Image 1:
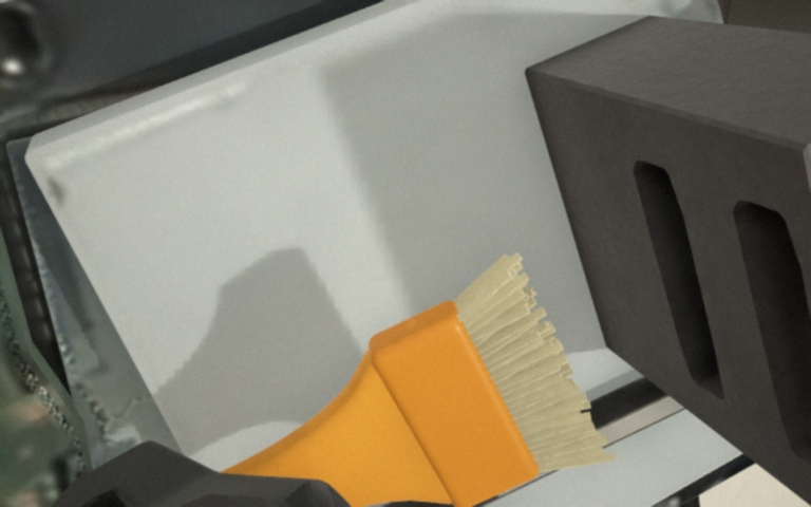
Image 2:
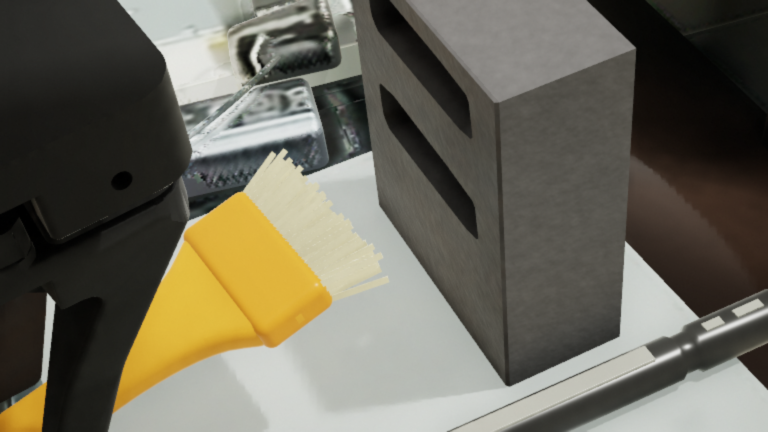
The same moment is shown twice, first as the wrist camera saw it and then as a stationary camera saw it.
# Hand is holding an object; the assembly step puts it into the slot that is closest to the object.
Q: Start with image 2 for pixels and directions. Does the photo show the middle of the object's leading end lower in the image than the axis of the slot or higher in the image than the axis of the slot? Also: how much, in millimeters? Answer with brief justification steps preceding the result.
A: Leading end at (337, 207), slot at (426, 158)
Gap along the axis ≈ 20.2 mm
Pushed straight in, it lands at (433, 168)
Its miss has a component of 11.2 px down in the image
Scale that way ≈ 5.28 px/mm
Offset = 11.2 / 5.28 = 2.1 mm
=> 2.1 mm lower
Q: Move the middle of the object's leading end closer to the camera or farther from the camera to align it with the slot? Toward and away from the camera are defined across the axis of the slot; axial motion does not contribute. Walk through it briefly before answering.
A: Image 2: leading end at (337, 207), slot at (426, 158)
Image 1: leading end at (568, 355), slot at (680, 283)
Let g be the gap along the axis, d the offset away from image 2's camera, and s the offset downward in image 2
s ≈ 2.1 mm
In image 2 it looks 18.7 mm out along the axis: 0.96 g + 0.29 d = 18.7
In image 1 it looks 2.4 mm across the axis (down is positive): -0.97 d + 0.26 s = 2.4
Solving: g = 20.1 mm, d = -1.9 mm
=> farther
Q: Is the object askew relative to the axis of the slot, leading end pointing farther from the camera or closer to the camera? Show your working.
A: If it were straight, the object would be seen about 78° from end-on
It's seen about 83° from end-on
Its tail end leans 83 - 78 = 5° farther from the camera, so its leading end points closer to the camera
=> closer
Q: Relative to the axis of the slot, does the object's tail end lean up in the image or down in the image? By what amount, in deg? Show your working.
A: Leading end at (337, 207)
30 mm back along its center line: (205, 303)
If it were straight, that would be at (185, 268)
The difference has a component of 40.7 px down in the image
At about 5.53 px/mm, that's 40.7 / 5.53 = 7.4 mm
Its tail end leans asin(7.4 / 30) = 14° that way, so its leading end points up in the image
=> 14 degrees down
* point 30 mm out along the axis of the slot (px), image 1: (505, 368)
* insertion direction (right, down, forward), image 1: [0.90, -0.41, 0.16]
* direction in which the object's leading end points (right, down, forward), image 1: [0.90, -0.43, -0.10]
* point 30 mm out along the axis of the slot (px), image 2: (282, 216)
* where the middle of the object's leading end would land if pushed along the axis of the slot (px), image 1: (684, 299)
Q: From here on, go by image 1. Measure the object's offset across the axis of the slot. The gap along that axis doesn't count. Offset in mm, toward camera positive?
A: -1.6 mm
